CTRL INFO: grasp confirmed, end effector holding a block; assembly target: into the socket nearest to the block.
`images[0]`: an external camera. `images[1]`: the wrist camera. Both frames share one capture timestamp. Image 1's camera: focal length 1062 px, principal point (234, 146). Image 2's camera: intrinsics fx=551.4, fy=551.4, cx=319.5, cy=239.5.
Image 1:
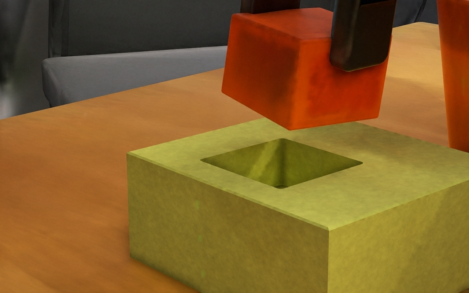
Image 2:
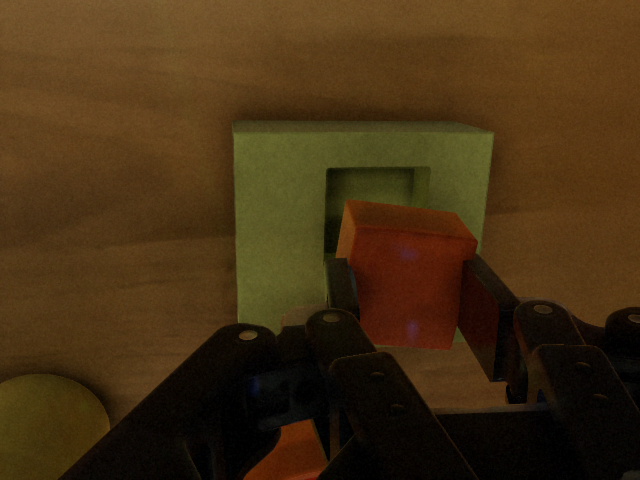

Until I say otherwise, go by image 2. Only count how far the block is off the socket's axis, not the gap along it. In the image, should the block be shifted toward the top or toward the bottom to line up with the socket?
Toward the top
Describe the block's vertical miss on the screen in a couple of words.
Too far down
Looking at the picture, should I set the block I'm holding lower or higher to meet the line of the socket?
higher
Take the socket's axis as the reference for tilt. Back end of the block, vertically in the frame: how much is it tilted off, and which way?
2°, down
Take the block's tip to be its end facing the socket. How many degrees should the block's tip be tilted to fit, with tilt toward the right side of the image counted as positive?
-7°
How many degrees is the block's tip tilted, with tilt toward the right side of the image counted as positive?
7°
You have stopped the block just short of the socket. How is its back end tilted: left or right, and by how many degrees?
Left, 7°
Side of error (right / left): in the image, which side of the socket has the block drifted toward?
Right
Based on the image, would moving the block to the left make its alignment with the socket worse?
No
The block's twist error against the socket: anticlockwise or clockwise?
The twist error is clockwise.
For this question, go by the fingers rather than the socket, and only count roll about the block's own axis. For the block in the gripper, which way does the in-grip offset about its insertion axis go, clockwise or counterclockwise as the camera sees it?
clockwise
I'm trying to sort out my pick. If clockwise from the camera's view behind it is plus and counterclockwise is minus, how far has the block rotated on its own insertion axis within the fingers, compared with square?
10°
